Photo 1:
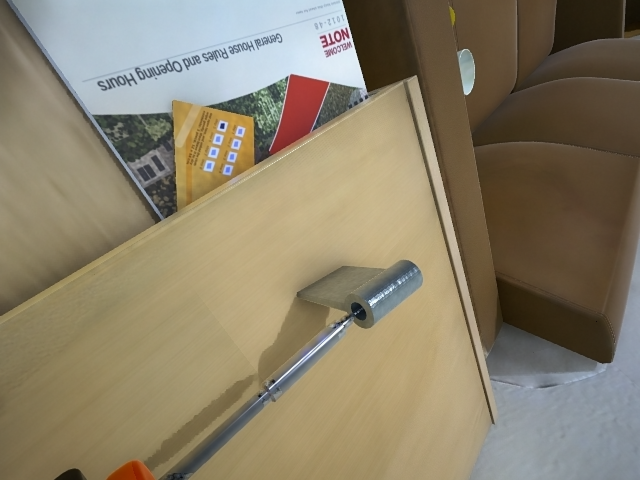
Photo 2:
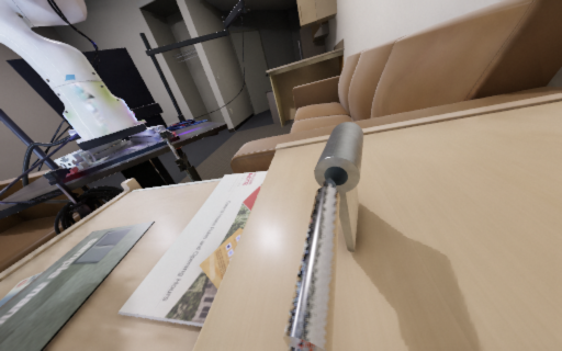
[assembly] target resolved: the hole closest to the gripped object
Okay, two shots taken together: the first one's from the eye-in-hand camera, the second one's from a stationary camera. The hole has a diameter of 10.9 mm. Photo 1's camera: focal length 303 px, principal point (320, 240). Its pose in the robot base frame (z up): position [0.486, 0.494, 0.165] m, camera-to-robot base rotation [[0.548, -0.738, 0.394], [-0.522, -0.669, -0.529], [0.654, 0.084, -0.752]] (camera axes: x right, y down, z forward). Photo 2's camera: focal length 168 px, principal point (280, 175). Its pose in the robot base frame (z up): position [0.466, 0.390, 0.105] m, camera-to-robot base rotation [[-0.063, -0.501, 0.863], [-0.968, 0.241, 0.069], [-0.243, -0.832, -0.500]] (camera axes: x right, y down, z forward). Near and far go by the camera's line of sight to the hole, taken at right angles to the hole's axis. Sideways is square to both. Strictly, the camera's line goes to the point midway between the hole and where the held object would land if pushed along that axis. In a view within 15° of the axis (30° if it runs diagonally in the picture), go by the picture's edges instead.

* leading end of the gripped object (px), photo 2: (329, 179)
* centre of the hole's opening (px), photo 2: (335, 176)
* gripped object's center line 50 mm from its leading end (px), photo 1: (281, 380)
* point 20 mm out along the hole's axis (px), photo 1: (332, 330)
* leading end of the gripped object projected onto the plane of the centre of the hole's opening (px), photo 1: (360, 309)
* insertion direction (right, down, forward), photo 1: [0.73, -0.34, 0.59]
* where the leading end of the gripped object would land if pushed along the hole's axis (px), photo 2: (331, 173)
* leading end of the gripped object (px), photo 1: (354, 313)
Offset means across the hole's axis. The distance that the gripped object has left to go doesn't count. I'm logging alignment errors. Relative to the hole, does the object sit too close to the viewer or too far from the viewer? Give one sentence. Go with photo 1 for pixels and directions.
It sits too close to the viewer.
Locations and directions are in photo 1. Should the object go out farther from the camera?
Yes
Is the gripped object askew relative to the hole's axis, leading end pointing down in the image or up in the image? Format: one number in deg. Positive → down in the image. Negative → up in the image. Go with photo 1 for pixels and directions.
-5.1
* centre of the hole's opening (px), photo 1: (358, 311)
